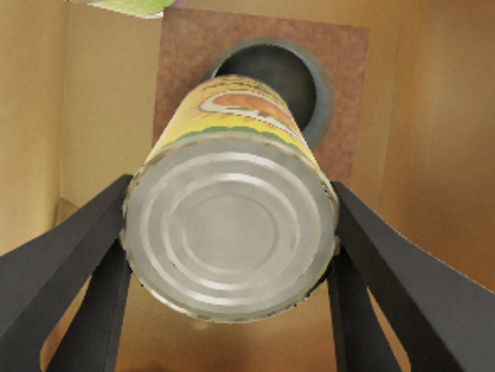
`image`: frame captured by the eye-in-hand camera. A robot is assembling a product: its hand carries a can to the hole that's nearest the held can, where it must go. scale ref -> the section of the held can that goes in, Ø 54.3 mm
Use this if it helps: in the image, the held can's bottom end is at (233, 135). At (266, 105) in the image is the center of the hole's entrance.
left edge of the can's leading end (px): (171, 134)
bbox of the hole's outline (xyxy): [204, 43, 326, 164]
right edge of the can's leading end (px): (295, 134)
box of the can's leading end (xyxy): [172, 74, 294, 191]
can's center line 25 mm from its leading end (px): (232, 154)
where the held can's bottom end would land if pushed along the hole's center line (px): (233, 131)
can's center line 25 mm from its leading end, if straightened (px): (231, 149)
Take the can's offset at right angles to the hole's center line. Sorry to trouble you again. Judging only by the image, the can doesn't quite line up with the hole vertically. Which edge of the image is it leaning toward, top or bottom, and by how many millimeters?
Bottom, 12.3 mm
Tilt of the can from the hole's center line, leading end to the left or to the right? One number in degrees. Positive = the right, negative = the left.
-1
